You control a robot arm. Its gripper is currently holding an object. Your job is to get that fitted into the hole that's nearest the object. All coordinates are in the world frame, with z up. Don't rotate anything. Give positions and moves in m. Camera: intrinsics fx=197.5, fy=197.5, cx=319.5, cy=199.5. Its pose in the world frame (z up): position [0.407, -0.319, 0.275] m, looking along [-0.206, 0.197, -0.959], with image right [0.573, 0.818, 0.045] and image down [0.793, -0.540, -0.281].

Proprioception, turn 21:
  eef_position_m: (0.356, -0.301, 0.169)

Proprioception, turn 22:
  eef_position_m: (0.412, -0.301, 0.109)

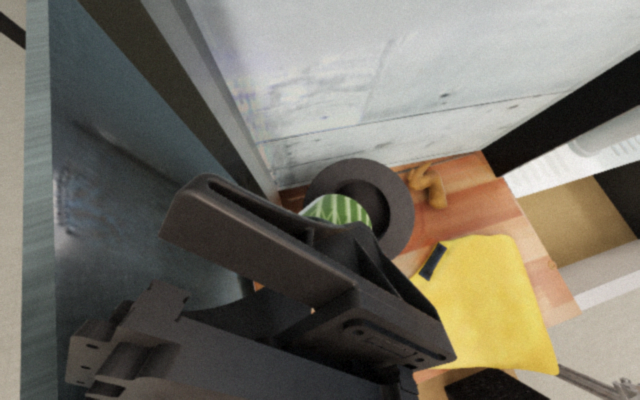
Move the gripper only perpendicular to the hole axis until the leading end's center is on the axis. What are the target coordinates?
(0.411, -0.286, 0.117)
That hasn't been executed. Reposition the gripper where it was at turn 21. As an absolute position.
(0.356, -0.301, 0.169)
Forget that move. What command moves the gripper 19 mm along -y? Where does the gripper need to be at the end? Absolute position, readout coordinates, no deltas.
(0.412, -0.320, 0.109)
